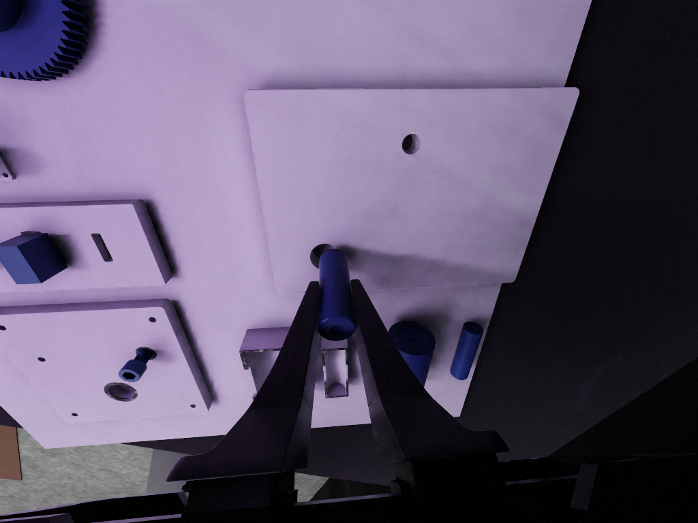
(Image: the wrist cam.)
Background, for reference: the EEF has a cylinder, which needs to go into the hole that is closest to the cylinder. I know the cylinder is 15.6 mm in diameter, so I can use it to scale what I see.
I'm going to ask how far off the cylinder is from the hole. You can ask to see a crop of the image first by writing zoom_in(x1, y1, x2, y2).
zoom_in(290, 220, 410, 340)
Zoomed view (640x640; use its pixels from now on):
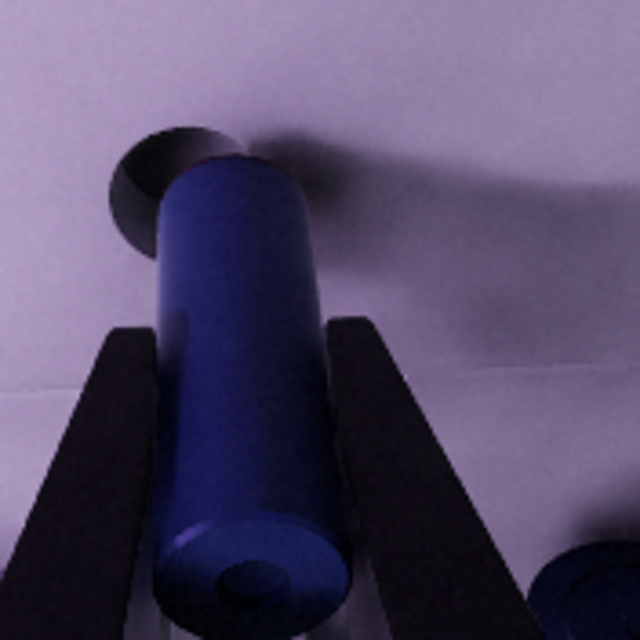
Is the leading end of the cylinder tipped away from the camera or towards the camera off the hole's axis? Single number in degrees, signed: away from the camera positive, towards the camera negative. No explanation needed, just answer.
-7
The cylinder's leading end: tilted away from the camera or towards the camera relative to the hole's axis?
Towards
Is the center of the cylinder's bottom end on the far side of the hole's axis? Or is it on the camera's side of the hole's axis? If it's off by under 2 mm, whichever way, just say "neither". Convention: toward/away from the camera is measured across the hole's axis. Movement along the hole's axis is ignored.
neither
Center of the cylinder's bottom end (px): (233, 213)
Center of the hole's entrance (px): (189, 199)
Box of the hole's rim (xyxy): [110, 128, 266, 266]
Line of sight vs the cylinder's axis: 36 degrees
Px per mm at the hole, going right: 9.4
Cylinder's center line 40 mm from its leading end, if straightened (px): (244, 452)
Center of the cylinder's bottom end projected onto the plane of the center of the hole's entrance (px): (232, 193)
